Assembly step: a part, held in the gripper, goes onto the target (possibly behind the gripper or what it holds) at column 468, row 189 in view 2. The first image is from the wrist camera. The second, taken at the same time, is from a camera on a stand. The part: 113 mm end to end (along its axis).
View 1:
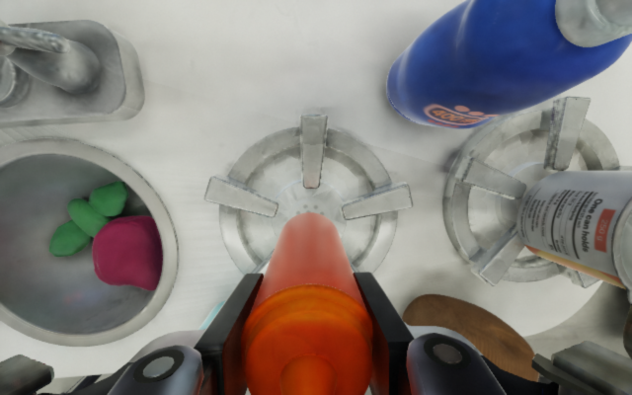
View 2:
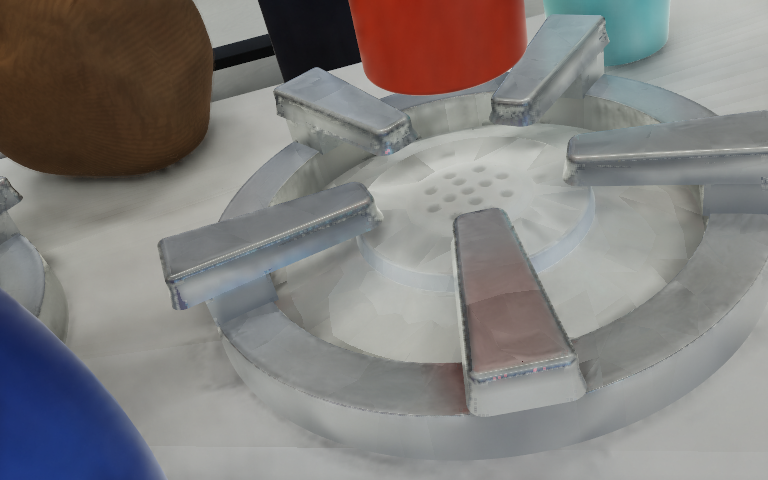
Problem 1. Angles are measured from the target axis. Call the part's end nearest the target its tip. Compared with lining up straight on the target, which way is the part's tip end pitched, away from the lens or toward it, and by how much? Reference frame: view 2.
Away from the lens, 2°

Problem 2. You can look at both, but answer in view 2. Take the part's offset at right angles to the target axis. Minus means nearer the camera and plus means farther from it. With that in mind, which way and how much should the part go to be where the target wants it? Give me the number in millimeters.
-5 mm
